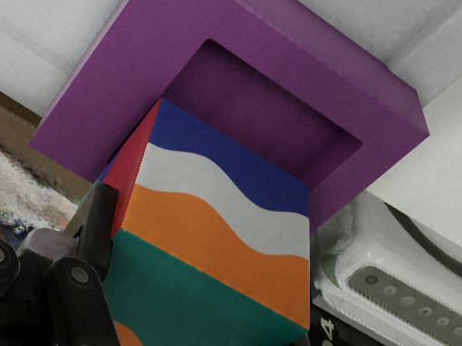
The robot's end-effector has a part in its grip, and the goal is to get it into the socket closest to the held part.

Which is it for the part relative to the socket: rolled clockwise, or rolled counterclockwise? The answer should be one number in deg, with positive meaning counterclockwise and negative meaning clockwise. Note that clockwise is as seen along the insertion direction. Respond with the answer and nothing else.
2

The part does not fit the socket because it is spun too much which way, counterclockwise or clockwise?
counterclockwise

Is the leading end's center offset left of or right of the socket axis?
Left

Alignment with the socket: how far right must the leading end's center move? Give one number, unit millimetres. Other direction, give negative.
11.2

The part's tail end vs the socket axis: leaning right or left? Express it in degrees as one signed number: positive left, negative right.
1

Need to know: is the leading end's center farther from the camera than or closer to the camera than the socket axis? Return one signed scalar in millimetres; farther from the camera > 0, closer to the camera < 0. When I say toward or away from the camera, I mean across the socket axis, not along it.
11.6

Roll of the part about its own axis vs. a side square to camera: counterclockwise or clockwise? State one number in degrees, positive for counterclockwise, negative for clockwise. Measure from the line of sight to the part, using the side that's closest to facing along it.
-24
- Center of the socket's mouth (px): (229, 153)
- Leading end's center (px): (190, 193)
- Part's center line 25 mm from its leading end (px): (178, 247)
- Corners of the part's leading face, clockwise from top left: (161, 93), (310, 184), (213, 274), (79, 201)
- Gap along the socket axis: 9.8 mm
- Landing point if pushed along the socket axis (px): (193, 174)
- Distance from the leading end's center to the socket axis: 16.2 mm
